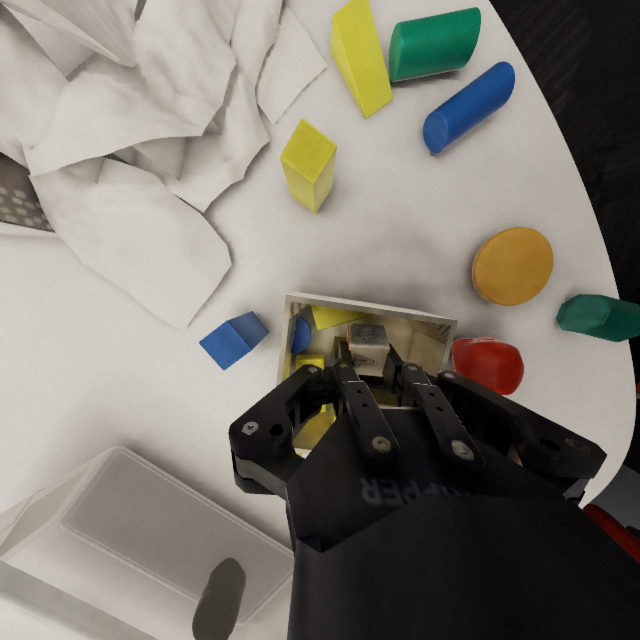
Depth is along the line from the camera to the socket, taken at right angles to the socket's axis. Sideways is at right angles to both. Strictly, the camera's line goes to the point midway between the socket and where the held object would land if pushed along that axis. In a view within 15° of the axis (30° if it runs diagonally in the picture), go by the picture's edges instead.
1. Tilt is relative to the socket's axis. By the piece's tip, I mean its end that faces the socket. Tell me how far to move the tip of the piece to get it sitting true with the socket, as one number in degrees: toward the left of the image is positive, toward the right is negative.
9°
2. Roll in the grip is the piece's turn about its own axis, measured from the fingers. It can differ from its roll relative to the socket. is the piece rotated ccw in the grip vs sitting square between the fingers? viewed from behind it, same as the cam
no
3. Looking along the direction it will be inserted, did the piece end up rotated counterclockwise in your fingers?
No
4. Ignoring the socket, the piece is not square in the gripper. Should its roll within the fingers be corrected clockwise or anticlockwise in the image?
Anticlockwise
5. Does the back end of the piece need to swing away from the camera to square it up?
No
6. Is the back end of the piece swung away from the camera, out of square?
Yes
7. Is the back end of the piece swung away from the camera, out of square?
Yes
